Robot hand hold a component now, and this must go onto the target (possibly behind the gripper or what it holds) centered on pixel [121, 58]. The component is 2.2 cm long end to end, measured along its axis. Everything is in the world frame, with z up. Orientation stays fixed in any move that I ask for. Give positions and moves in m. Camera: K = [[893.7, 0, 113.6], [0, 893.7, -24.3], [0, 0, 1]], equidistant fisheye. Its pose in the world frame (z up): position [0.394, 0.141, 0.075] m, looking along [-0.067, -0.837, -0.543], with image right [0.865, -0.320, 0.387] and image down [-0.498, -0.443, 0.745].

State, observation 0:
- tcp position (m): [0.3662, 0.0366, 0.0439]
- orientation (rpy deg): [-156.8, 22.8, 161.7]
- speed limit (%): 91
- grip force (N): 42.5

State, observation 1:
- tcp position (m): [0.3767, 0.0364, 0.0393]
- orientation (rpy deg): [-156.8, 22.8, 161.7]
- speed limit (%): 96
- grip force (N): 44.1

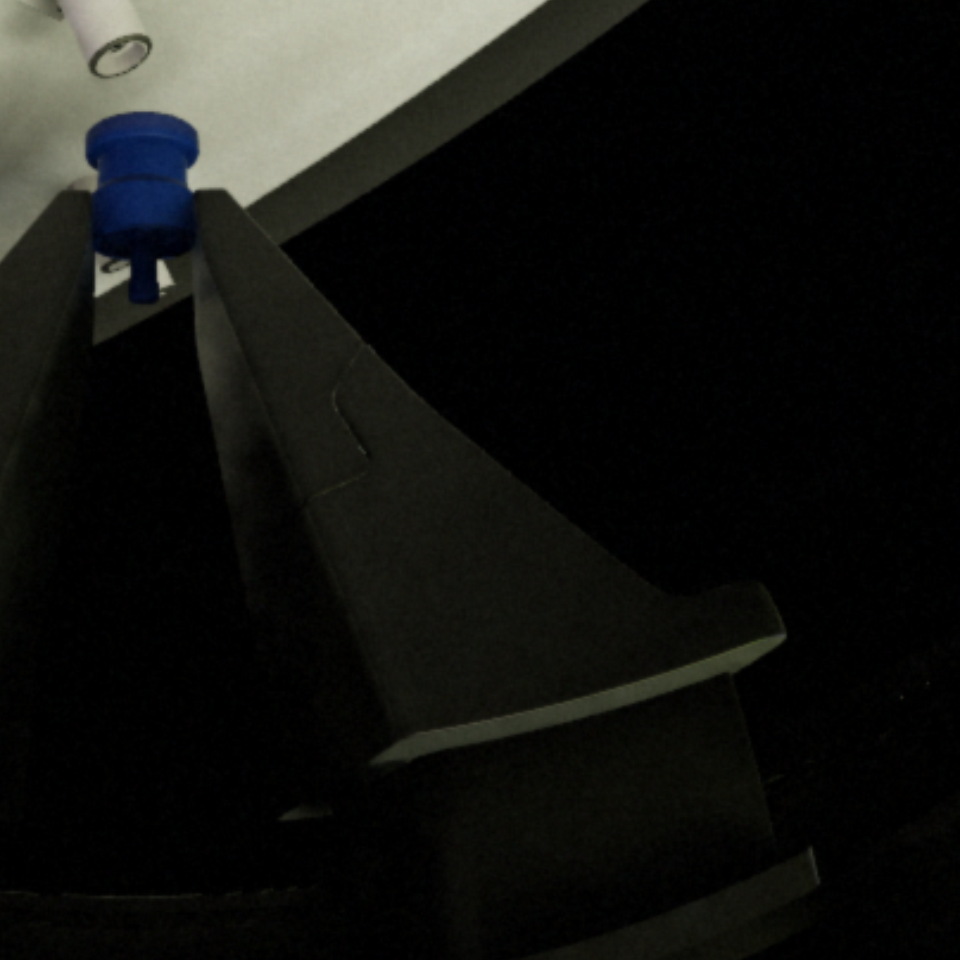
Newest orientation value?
[-156.8, 22.8, 161.7]
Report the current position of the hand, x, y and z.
[0.3767, 0.0364, 0.0393]
